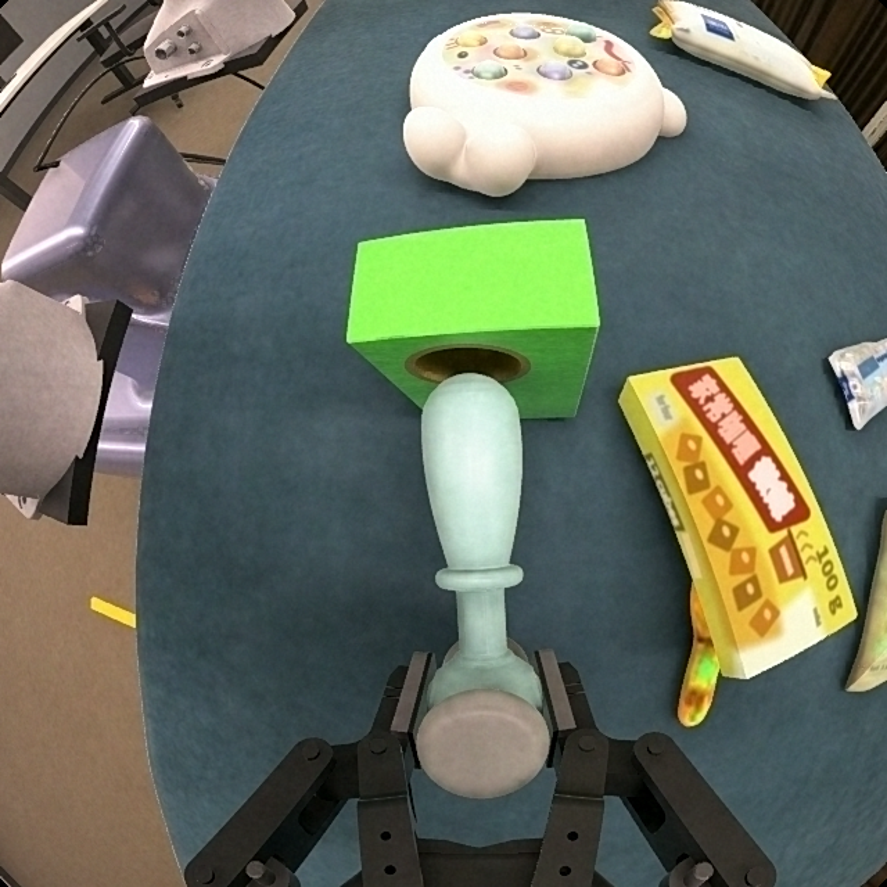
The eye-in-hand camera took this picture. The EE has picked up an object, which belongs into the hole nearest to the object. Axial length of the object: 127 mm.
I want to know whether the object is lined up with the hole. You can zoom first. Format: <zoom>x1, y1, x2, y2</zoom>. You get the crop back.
<zoom>290, 260, 830, 800</zoom>
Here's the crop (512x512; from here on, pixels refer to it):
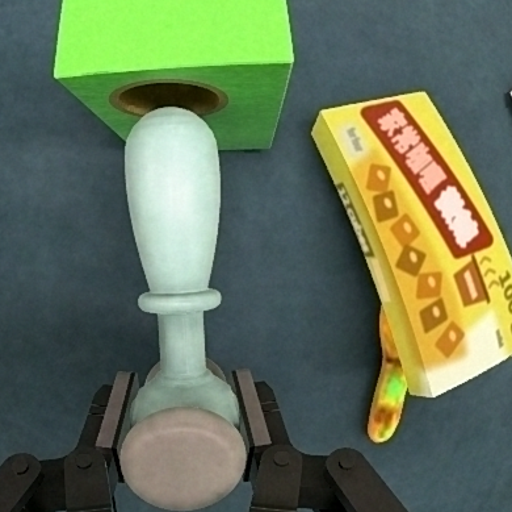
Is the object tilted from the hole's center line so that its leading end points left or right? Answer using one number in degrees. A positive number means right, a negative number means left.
-4
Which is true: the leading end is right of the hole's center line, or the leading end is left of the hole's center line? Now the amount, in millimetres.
0 mm
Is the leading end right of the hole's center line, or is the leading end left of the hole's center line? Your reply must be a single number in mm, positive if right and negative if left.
0
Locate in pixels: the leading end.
[168, 109]
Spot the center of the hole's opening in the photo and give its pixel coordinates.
[168, 101]
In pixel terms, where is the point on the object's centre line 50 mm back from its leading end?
[176, 253]
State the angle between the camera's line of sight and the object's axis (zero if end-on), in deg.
70°
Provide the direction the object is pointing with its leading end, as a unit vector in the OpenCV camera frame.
[-0.05, -0.98, 0.20]
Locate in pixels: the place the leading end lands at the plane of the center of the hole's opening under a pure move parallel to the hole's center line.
[168, 101]
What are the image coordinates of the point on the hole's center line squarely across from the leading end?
[168, 108]
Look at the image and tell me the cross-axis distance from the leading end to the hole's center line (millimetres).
0 mm
